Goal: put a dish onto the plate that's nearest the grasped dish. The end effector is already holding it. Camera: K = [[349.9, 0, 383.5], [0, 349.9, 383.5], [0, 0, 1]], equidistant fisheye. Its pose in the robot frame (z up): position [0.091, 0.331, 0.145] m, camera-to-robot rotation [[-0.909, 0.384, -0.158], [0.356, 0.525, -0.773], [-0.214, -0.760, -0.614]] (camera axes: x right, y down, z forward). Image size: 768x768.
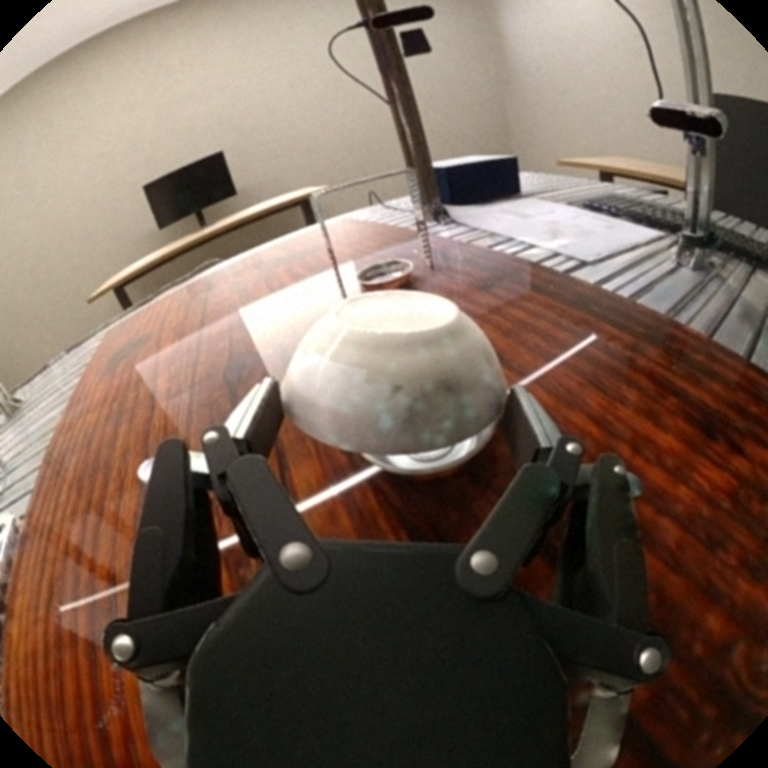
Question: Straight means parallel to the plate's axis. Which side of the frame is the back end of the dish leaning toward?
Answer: Right
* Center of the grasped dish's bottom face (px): x=395, y=377
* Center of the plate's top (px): x=422, y=411
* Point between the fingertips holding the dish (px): x=393, y=380

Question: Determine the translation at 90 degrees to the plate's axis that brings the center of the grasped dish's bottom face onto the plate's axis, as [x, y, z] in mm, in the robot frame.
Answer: [-10.4, -3.2, 0.0]
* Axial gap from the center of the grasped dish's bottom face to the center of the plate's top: 29.3 mm

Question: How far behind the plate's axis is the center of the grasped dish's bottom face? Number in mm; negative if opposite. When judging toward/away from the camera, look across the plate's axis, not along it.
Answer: -6.0

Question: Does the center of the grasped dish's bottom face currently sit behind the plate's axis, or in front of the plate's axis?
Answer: In front

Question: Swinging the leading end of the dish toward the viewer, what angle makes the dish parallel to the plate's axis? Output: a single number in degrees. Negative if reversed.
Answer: -7

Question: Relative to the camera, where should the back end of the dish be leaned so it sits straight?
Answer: Toward the camera
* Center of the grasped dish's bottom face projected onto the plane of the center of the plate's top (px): x=406, y=423

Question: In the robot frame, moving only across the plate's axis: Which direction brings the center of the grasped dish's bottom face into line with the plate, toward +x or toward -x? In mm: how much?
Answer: -x, 10.4 mm

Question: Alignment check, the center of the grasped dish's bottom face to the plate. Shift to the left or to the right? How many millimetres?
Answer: Right, 9.1 mm

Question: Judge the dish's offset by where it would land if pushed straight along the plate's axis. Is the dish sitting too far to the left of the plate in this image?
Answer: Yes

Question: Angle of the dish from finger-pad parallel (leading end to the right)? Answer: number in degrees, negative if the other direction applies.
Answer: +2
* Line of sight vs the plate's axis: 46°
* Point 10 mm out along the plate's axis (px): x=419, y=396
